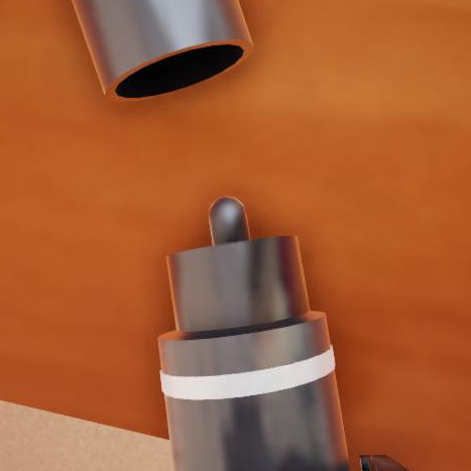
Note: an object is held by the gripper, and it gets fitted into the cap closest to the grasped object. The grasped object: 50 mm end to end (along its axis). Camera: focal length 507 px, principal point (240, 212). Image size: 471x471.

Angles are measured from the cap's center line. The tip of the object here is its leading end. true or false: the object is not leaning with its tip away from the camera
false

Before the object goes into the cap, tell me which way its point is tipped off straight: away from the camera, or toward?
Away

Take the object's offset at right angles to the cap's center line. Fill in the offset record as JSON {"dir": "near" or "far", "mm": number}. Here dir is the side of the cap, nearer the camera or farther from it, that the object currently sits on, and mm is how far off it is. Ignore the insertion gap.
{"dir": "near", "mm": 3.8}

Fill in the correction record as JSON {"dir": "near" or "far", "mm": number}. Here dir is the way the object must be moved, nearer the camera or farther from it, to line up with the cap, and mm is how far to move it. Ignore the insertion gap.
{"dir": "far", "mm": 3.8}

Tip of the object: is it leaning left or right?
Right.

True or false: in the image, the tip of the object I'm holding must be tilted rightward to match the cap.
False
